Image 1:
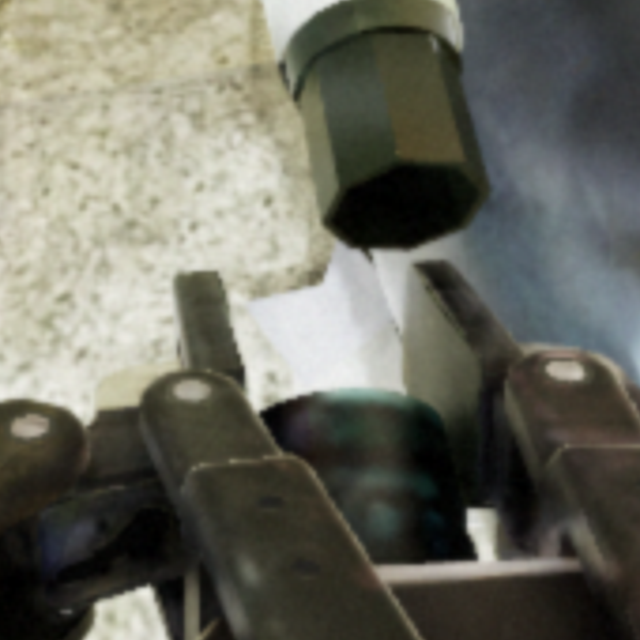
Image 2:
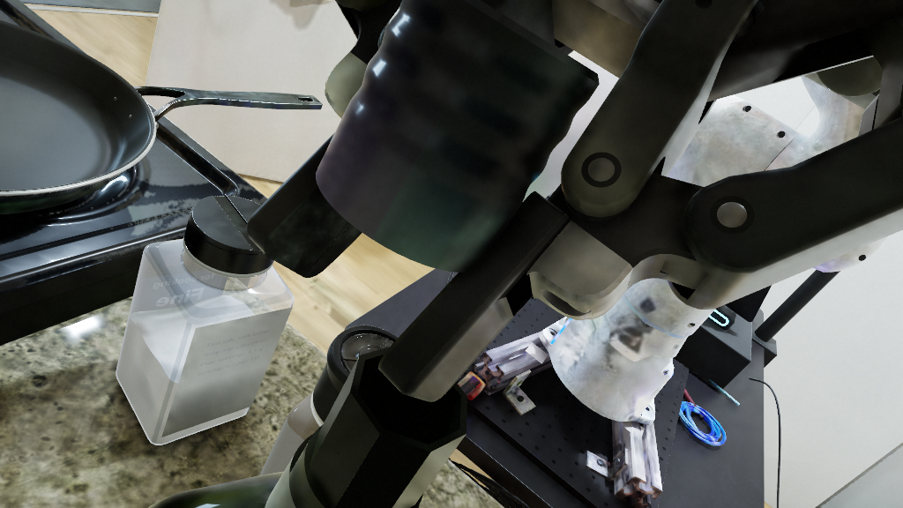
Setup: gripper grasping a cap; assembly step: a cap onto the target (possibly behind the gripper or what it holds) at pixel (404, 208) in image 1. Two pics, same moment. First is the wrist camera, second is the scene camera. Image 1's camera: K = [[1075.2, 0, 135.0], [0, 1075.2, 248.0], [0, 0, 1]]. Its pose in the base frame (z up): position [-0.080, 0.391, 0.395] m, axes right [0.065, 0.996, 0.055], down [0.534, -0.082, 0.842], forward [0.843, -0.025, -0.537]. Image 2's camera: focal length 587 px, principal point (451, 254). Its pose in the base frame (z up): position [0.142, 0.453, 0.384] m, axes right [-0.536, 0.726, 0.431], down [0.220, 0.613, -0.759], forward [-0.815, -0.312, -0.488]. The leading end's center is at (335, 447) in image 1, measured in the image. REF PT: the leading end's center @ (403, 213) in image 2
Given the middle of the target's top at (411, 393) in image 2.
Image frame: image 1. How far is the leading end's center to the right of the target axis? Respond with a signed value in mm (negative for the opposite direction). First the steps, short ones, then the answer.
Leading end at (335, 447), target at (404, 208)
Gap along the axis ≈ 34.7 mm
Pushed straight on, it lands at (301, 242)
Its miss has a component of 107.9 px to the left
Scale that way ≈ 6.52 px/mm
Offset = 107.9 / 6.52 = 16.5 mm
Answer: -16.5

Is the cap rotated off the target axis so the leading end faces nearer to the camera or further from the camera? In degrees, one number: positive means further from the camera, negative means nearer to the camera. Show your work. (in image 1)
If it were straight, the cap would be seen about 69° from end-on
It's seen about 61° from end-on
Its rear end leans 69 - 61 = 8° nearer to the camera, so its leading end points further from the camera
Answer: 8

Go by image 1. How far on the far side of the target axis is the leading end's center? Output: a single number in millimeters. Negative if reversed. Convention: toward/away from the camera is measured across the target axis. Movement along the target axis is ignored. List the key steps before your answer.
Image 1: leading end at (335, 447), target at (404, 208)
Image 2: leading end at (403, 213), target at (411, 393)
Let g be the gap along the axis, d the offset away from image 1's camera, and s the offset to the right in image 1
s ≈ -16.5 mm
In image 1 it looks 30.9 mm out along the axis: 0.84 g + 0.54 d + 0.03 s = 30.9
In image 2 it looks 23.7 mm out along the axis: 0.73 g - 0.68 d - 0.06 s = 23.7
Solving: g = 34.8 mm, d = 4.0 mm
Answer: 4.0

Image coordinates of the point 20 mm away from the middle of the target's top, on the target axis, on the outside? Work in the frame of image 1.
(431, 323)

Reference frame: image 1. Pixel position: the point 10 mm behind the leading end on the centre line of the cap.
(346, 511)

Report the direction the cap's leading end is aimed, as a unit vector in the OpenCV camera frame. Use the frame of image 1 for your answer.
[-0.04, -0.76, 0.65]

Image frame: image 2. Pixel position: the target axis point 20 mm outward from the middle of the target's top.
(455, 322)

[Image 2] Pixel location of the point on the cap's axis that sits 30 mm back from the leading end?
(498, 46)

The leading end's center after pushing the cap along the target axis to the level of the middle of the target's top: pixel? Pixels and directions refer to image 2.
(333, 355)
